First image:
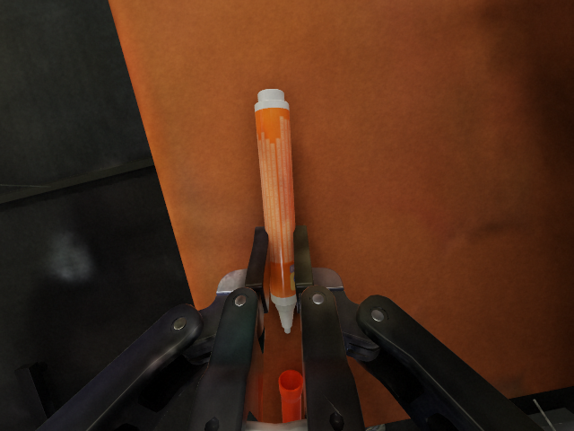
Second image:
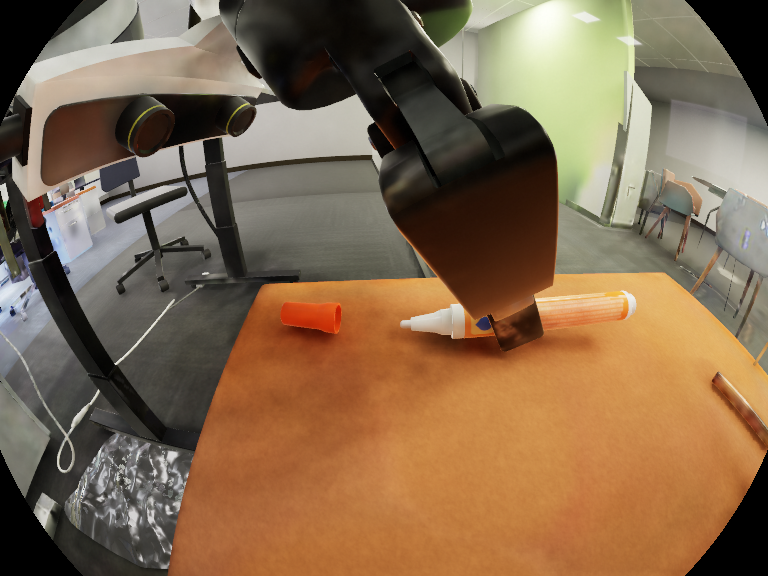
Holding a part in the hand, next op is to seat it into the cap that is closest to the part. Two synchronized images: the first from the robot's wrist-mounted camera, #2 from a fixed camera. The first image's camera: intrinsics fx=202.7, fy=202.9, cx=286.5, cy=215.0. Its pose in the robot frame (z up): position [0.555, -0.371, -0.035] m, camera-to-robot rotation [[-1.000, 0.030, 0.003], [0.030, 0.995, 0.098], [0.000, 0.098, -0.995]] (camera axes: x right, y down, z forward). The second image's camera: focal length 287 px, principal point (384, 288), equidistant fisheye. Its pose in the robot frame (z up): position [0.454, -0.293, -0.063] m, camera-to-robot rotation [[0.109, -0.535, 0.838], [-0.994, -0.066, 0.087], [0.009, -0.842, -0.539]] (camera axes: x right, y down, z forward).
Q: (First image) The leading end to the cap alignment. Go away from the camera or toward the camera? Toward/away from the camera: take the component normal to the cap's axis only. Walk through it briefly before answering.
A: The first image: leading end at (287, 332), cap at (290, 379)
The second image: leading end at (400, 324), cap at (337, 318)
Let g be the gap along the axis, d the offset away from the first image's camera, and s the offset to the right in the first image
s ≈ -1.0 mm
In the first image it looks 22.1 mm out along the axis: 0.71 g + 0.7 d = 22.1
In the second image it looks 29.1 mm out along the axis: 0.97 g + 0.15 d - 0.18 s = 29.1
Solving: g = 29.6 mm, d = 1.6 mm
=> Toward

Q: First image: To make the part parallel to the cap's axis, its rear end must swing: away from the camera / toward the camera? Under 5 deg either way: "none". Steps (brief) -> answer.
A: If it were straight, the part would be seen about 55° from end-on
It's seen about 47° from end-on
Its rear end leans 55 - 47 = 8° toward the camera, so its leading end points away from the camera
=> Away

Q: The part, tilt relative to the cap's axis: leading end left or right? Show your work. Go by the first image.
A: Leading end at (287, 332)
50 mm back along its center line: (282, 254)
If it were straight, that would be at (284, 249)
The difference has a component of 2.8 px left
At about 1.8 px/mm, that's 2.8 / 1.8 = 1.6 mm
Its rear end leans asin(1.6 / 50) = 2° that way, so its leading end points right
=> Right
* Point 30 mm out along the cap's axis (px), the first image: (289, 333)
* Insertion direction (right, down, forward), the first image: [0.03, 0.99, 0.10]
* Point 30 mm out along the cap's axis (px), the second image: (401, 323)
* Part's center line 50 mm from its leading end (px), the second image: (505, 317)
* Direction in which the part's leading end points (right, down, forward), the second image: [-0.99, 0.06, 0.13]
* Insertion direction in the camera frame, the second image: [-0.99, -0.07, 0.09]
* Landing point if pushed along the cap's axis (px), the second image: (338, 319)
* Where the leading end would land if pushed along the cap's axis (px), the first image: (289, 377)

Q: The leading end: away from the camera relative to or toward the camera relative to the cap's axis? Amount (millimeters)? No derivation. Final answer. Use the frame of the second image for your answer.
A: Away, 1.7 mm

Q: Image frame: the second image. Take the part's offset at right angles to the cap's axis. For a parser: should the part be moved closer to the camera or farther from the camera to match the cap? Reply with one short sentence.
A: It should be moved closer to the camera.

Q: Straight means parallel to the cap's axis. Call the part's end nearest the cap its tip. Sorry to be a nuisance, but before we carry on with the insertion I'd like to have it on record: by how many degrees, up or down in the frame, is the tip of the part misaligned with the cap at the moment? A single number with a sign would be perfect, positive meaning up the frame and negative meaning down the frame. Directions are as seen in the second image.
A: -7°

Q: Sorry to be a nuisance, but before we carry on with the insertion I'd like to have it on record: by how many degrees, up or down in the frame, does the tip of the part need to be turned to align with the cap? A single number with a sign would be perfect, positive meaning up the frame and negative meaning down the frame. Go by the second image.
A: +7°
